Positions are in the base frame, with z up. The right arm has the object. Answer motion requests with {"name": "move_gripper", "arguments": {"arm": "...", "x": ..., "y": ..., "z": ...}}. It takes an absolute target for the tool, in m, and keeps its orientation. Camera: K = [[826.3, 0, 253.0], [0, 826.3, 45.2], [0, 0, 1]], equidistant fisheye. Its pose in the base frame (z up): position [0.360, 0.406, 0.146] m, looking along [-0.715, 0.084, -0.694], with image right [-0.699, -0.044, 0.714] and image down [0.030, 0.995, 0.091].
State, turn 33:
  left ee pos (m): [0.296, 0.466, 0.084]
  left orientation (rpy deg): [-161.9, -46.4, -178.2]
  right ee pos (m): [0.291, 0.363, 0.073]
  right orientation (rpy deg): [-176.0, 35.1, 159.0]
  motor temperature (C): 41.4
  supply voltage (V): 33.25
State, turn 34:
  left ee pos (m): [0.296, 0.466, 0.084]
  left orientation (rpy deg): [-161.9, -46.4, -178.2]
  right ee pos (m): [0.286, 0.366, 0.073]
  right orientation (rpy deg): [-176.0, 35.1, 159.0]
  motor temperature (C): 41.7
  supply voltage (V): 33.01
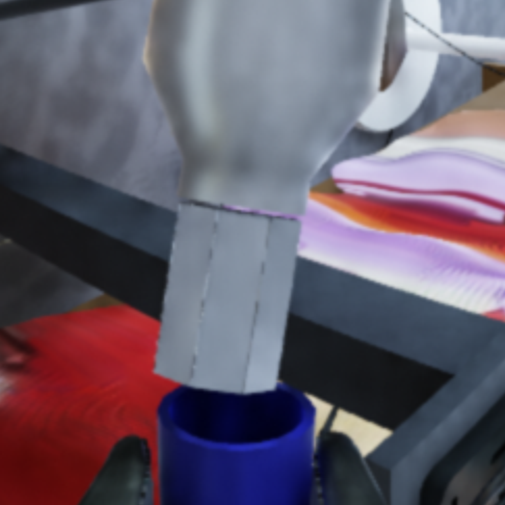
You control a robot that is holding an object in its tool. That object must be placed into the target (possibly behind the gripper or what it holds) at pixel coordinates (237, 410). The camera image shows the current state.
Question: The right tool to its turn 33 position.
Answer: {"name": "move_gripper", "arguments": {"arm": "right", "x": 0.291, "y": 0.363, "z": 0.073}}
